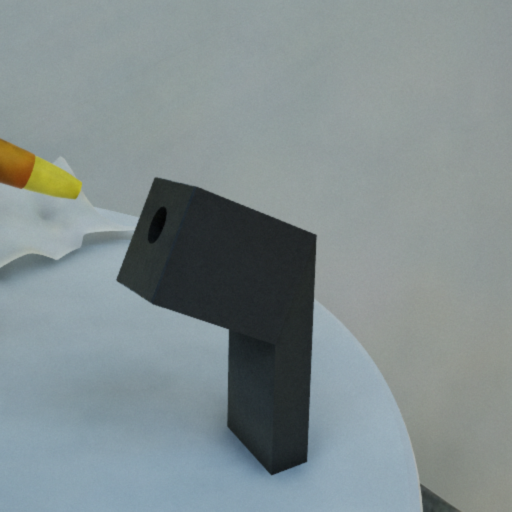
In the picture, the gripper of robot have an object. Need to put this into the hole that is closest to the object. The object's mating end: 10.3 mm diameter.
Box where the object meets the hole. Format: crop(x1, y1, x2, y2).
crop(0, 150, 220, 370)
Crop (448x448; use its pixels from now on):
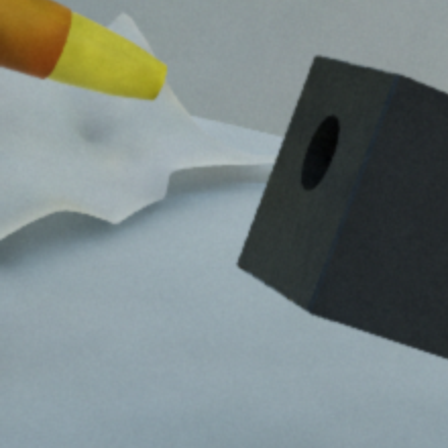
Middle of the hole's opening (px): (320, 152)
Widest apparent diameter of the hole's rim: 81 px
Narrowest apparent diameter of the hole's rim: 27 px
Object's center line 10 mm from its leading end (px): (91, 57)
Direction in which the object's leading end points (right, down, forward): [0.84, 0.32, 0.43]
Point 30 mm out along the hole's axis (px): (115, 76)
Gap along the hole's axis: 23.1 mm
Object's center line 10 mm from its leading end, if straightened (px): (91, 57)
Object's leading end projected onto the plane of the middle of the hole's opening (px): (316, 142)
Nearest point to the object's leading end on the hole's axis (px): (164, 94)
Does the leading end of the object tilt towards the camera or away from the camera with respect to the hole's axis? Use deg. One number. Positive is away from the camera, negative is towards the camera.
0
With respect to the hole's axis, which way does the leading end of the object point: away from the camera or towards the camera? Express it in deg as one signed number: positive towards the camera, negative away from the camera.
0
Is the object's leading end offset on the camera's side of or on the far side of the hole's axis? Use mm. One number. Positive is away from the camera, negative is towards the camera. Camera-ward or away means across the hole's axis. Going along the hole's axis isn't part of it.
3.0
